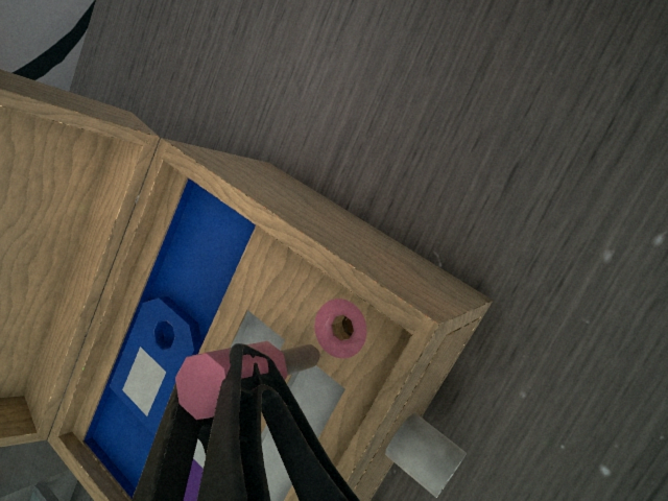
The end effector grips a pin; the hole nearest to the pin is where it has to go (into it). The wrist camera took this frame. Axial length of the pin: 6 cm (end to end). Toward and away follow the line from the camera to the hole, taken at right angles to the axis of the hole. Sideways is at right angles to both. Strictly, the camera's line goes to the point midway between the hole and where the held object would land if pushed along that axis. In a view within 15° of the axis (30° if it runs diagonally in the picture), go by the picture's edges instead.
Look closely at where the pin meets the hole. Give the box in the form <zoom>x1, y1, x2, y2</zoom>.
<zoom>240, 270, 390, 420</zoom>
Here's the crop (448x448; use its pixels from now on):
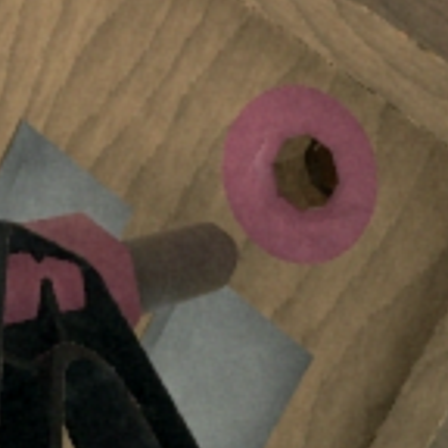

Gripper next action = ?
Swing the pin's back end 2° toward the bottom of the picture and 6° to the far side, pivoting on its leading end. Move the pin 5.8 mm toward the top of the picture and 4.6 mm to the near side. Then guide it straight in.

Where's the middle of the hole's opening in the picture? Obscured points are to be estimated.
(297, 174)

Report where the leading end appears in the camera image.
(219, 253)

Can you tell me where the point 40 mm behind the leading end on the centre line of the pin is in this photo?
(24, 308)

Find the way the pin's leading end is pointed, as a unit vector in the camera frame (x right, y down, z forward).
[0.41, 0.06, 0.91]

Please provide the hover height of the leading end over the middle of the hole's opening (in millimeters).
14.7 mm

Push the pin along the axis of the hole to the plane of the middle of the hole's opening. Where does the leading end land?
(282, 230)
